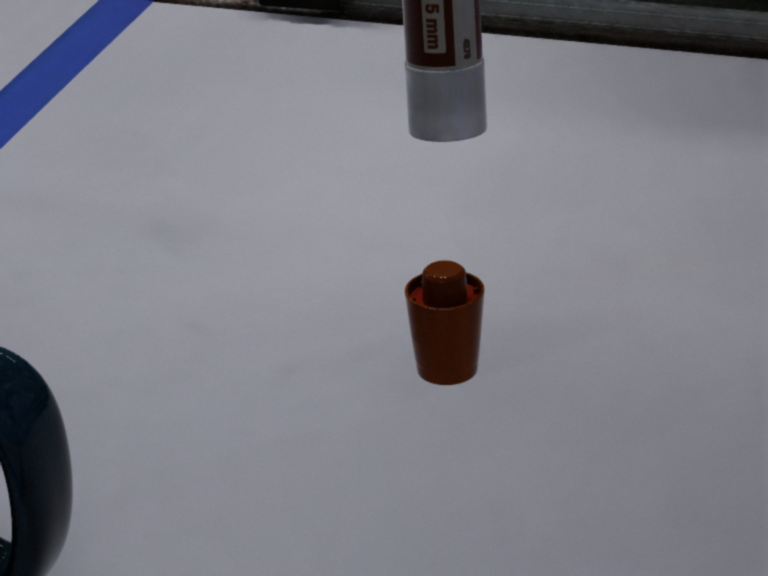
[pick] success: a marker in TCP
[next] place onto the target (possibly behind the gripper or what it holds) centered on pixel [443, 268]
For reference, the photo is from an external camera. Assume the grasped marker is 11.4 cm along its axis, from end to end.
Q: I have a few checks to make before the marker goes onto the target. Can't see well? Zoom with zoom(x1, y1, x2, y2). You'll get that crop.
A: zoom(280, 0, 650, 370)
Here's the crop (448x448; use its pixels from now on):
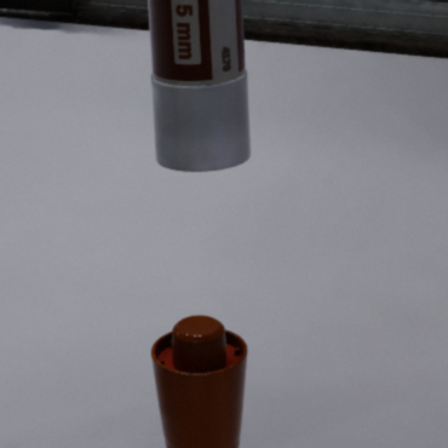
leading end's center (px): (203, 157)
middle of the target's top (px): (198, 325)
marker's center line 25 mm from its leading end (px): (196, 29)
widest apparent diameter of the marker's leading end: 95 px
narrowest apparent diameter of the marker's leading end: 29 px
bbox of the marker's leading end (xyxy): [156, 143, 251, 172]
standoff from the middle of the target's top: 36.1 mm
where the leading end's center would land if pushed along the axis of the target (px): (209, 324)
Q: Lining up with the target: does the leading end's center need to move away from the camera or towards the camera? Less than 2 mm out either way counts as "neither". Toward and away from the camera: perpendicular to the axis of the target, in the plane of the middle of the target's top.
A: neither
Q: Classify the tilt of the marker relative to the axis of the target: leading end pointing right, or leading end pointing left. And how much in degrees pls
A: right, 1 deg
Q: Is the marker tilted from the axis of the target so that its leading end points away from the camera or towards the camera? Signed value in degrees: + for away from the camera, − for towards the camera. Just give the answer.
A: -9
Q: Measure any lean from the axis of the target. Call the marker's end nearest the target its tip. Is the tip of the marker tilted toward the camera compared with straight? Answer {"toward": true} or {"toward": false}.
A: {"toward": true}
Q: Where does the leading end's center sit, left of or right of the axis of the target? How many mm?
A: right, 2.1 mm
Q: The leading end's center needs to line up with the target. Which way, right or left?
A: left
